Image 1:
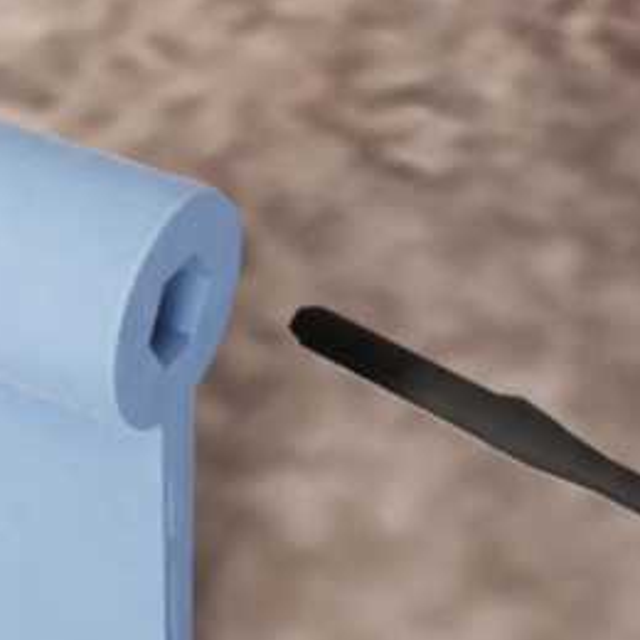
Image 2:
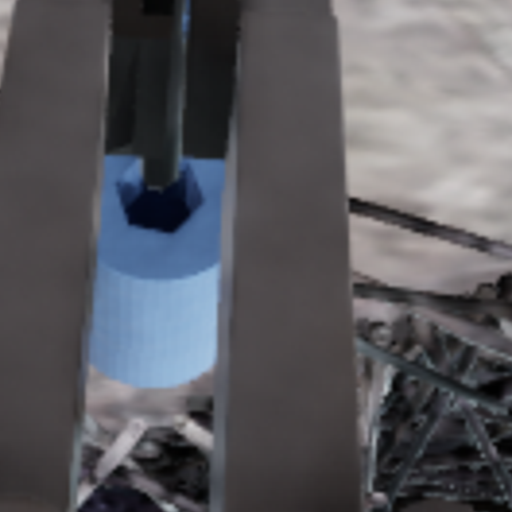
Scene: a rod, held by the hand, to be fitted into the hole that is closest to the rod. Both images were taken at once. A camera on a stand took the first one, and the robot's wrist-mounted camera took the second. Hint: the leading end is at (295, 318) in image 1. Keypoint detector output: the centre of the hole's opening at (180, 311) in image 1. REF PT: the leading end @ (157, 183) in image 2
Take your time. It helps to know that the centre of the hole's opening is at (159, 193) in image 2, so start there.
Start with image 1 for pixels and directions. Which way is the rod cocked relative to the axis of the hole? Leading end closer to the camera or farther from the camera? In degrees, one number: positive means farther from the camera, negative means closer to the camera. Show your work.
If it were straight, the rod would be seen about 70° from end-on
It's seen about 79° from end-on
Its tail end leans 79 - 70 = 9° farther from the camera, so its leading end points closer to the camera
Answer: -9

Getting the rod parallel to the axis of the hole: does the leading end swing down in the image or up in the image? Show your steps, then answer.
Leading end at (295, 318)
20 mm back along its center line: (536, 443)
If it were straight, that would be at (544, 405)
The difference has a component of 38.3 px down in the image
At about 13.85 px/mm, that's 38.3 / 13.85 = 2.8 mm
Its tail end leans asin(2.8 / 20) = 8° that way, so its leading end points up in the image
Answer: down

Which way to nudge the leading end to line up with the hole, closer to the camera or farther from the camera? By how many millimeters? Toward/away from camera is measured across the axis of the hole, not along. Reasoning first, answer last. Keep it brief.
Image 1: leading end at (295, 318), hole at (180, 311)
Image 2: leading end at (157, 183), hole at (159, 193)
Let g be the gap along the axis, d the offset away from image 1's camera, and s the offset downward in image 1
s ≈ -2.5 mm
In image 1 it looks 8.4 mm out along the axis: 0.92 g + 0.4 d = 8.4
In image 2 it looks -0.2 mm across the axis (right is positive): -0.65 d + 0.76 s = -0.2
Solving: g = 10.3 mm, d = -2.6 mm
Answer: farther, 2.6 mm

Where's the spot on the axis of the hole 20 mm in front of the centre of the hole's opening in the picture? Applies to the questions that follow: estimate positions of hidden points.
(410, 394)

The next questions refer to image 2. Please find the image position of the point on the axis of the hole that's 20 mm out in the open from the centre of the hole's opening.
(165, 110)

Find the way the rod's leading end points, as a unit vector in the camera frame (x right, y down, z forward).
[0.00, 0.65, 0.76]

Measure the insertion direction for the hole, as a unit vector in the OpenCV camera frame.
[0.02, 0.47, 0.88]

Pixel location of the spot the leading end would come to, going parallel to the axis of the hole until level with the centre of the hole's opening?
(154, 223)

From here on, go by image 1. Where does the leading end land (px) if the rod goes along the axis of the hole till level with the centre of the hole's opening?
(178, 277)
